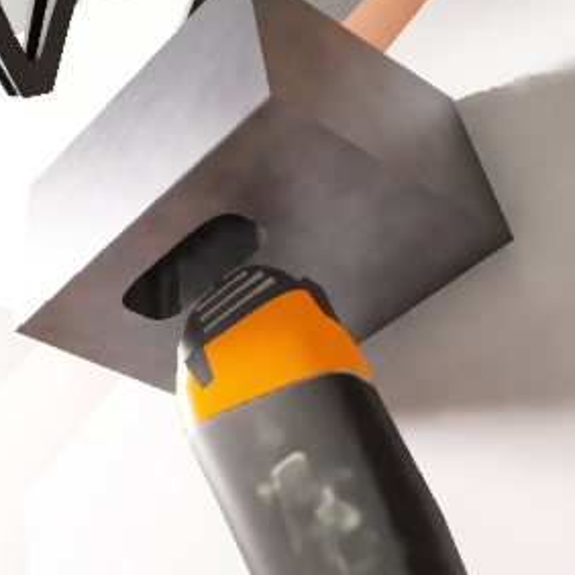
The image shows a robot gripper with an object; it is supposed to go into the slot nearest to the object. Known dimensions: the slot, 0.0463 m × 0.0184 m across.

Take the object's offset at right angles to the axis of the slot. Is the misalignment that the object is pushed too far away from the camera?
Yes
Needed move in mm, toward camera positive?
3.6 mm
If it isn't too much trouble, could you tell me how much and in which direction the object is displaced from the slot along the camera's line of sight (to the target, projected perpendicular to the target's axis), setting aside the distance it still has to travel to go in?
3.6 mm away from the camera
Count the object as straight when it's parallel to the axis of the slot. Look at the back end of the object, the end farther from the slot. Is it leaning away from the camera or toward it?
Toward it
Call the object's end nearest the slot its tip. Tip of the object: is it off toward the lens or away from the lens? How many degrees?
Away from the lens, 2°
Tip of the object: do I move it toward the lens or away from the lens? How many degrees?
Toward the lens, 2°
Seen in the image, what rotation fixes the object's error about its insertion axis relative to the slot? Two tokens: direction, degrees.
anticlockwise 9
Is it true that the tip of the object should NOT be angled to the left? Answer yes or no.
yes
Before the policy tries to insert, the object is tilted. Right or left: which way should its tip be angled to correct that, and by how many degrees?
Right, 12 degrees
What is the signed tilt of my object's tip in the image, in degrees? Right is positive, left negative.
-12°
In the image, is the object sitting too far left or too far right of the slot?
Right
